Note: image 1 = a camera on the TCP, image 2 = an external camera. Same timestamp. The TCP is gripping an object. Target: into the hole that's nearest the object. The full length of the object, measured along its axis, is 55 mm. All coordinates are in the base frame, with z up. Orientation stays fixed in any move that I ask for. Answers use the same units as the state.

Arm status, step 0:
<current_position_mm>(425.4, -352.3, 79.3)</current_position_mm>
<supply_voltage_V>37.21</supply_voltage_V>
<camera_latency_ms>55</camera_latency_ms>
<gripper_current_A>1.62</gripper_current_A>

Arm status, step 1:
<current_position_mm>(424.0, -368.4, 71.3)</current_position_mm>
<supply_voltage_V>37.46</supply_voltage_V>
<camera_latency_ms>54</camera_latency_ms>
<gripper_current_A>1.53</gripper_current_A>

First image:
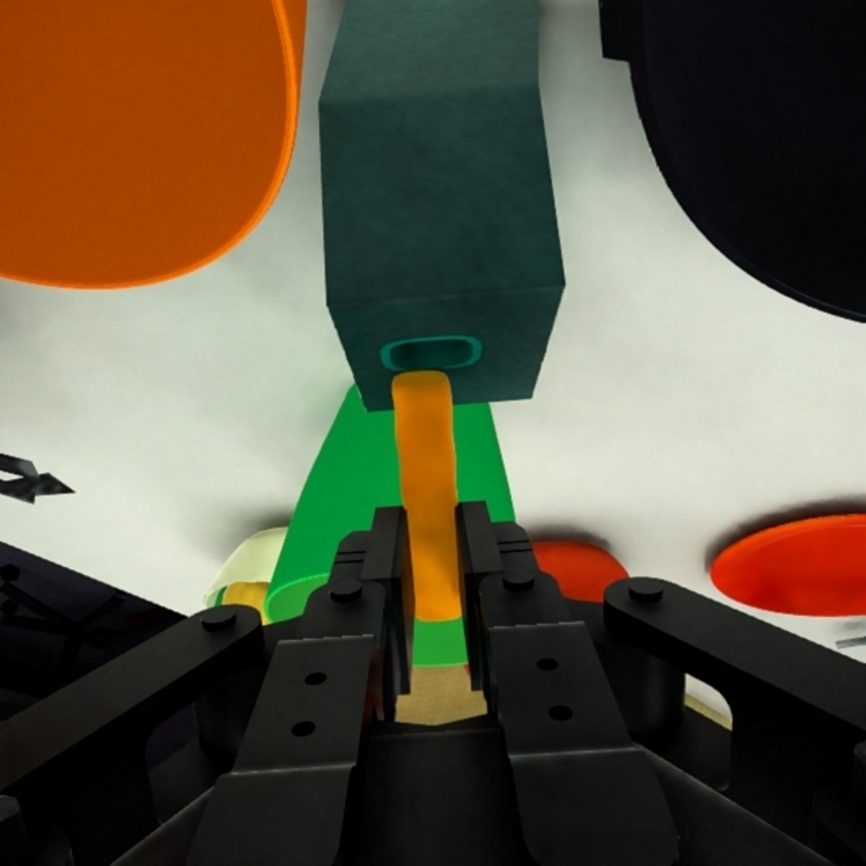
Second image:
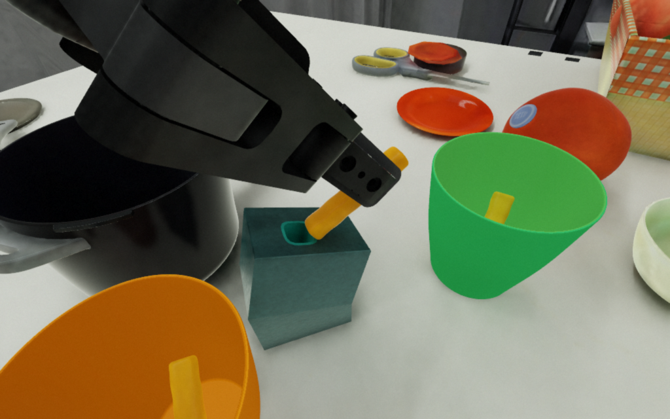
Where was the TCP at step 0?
(425.4, -352.3, 79.3)

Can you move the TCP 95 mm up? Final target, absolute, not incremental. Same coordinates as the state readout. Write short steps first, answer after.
Now at (424.0, -368.4, 71.3)
Move by (0.0, 0.0, 95.0)
x: 424.0 + 0.0 = 424.0
y: -368.4 + 0.0 = -368.4
z: 71.3 + 95.0 = 166.3
=> (424.0, -368.4, 166.3)
